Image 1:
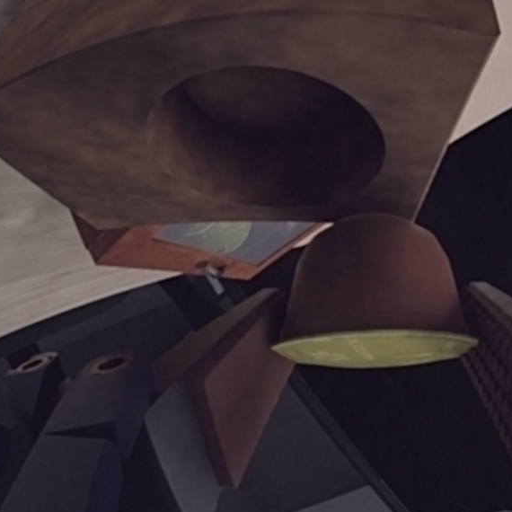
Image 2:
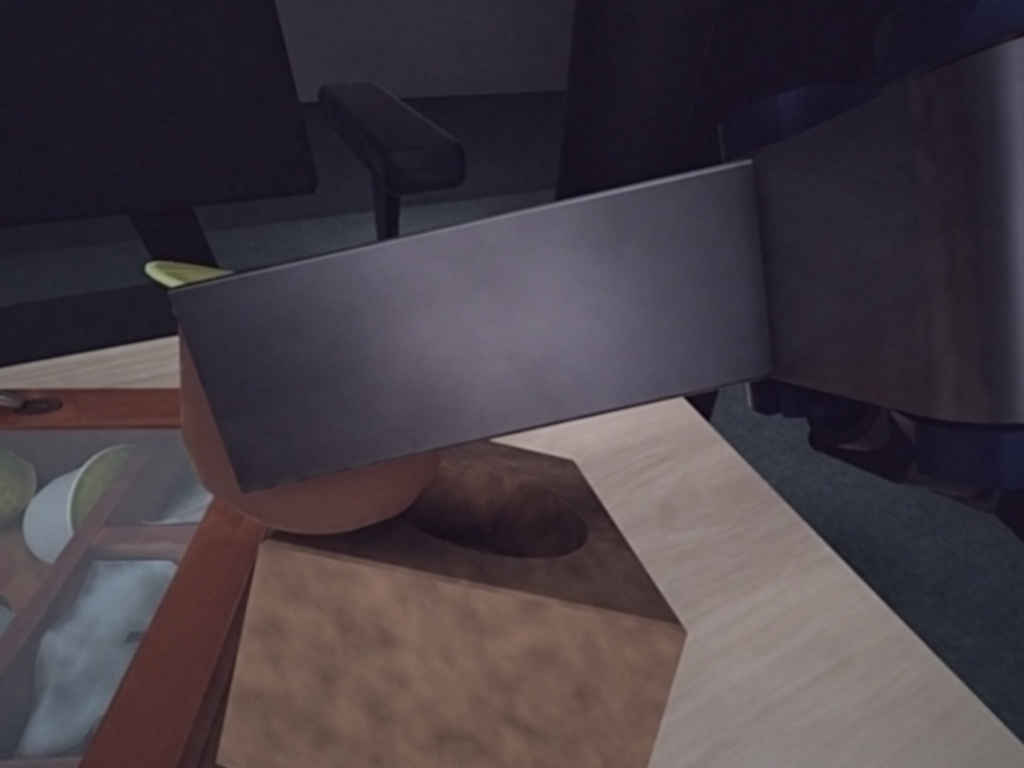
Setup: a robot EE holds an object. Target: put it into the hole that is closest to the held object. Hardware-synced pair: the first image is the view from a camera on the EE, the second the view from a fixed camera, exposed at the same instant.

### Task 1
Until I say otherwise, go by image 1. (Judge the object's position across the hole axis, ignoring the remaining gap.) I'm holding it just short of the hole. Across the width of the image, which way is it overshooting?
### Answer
To the right.
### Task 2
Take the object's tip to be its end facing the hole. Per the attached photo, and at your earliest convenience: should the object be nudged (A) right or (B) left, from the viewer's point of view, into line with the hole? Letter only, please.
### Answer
B
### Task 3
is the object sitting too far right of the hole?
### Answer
yes
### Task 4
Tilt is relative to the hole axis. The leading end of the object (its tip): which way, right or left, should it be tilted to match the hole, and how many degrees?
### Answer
Right, 3°
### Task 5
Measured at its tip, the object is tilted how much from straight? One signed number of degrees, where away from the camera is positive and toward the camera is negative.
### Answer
+4°
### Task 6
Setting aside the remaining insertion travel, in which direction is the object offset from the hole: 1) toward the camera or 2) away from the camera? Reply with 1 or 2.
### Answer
2
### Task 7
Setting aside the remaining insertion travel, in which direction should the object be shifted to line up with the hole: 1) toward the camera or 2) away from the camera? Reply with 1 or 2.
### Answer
1
